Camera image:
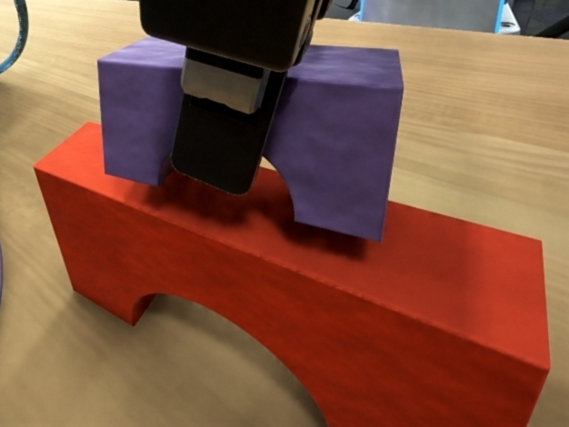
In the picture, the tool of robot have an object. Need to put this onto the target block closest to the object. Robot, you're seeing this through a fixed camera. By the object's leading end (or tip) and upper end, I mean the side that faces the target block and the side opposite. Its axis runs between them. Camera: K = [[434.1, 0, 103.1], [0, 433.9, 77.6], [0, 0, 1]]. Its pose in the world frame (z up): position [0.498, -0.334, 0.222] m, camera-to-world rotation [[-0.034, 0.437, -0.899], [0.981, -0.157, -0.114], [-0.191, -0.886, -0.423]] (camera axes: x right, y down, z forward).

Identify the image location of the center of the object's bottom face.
(238, 173)
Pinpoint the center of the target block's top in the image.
(224, 194)
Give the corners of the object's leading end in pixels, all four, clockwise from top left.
(103, 174), (153, 131), (381, 171), (381, 244)
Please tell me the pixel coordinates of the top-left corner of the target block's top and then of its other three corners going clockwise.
(30, 166), (89, 120), (543, 238), (553, 374)
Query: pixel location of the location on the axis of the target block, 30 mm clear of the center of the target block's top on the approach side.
(216, 115)
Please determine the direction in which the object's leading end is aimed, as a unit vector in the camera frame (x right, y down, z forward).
[0.06, 0.96, 0.28]
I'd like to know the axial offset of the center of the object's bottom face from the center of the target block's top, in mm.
10.4
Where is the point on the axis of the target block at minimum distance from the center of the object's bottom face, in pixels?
(221, 168)
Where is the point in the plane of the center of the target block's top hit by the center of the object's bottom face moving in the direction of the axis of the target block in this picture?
(240, 199)
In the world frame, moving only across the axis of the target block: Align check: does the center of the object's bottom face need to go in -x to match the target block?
yes
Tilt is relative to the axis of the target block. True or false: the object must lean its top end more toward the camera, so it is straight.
True
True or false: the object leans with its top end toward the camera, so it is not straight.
False
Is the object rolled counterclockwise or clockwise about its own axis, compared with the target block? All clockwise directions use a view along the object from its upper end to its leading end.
counterclockwise
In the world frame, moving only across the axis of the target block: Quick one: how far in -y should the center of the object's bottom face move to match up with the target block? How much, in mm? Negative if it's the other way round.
4.2
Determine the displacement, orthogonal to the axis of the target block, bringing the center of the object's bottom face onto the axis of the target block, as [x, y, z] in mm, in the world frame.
[-3.3, -4.2, 0.0]
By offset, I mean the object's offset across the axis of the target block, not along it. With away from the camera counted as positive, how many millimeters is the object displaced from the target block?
-2.6 mm
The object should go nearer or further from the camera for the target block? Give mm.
Further, 2.6 mm.
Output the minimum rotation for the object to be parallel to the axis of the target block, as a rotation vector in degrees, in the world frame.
[7, 9, 0]
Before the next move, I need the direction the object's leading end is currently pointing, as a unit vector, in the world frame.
[0.16, -0.12, -0.98]
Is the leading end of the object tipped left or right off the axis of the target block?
left
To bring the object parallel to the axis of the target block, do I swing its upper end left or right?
left
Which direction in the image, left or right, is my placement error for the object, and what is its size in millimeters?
Right, 4.7 mm
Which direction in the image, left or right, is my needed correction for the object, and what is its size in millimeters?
Left, 4.7 mm
